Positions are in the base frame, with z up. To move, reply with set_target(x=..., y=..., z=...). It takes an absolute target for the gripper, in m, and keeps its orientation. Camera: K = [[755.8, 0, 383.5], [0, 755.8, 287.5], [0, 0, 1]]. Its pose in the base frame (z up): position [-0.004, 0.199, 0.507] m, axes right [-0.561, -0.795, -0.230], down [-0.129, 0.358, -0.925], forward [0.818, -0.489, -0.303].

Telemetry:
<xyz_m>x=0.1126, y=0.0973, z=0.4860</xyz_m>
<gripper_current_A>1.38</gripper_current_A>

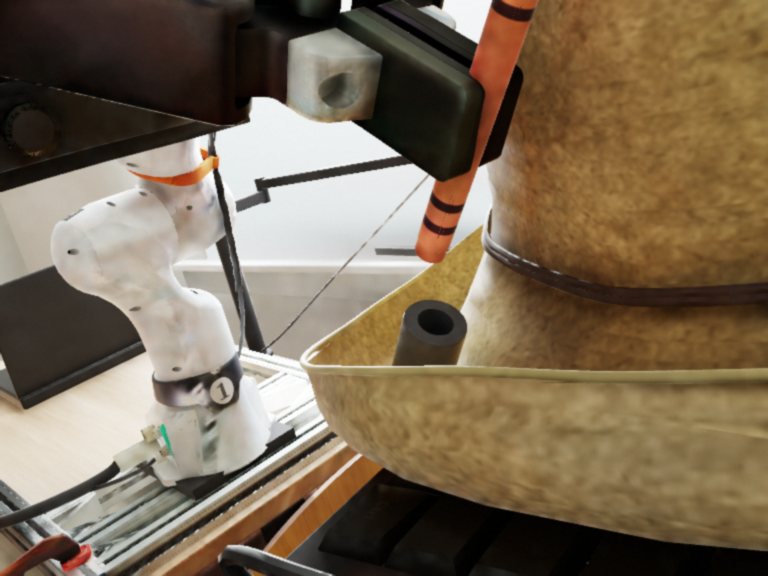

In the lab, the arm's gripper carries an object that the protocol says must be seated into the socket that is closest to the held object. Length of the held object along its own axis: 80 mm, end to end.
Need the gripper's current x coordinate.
0.1126
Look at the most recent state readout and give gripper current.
1.38 A
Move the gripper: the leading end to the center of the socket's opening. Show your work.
Now at x=0.1126, y=0.0973, z=0.4860
Move by x=0.0040, y=-0.0001, z=-0.0185
x: 0.1126 + 0.0040 = 0.1166
y: 0.0973 - 0.0001 = 0.0972
z: 0.4860 - 0.0185 = 0.4675
=> set_target(x=0.1166, y=0.0972, z=0.4675)
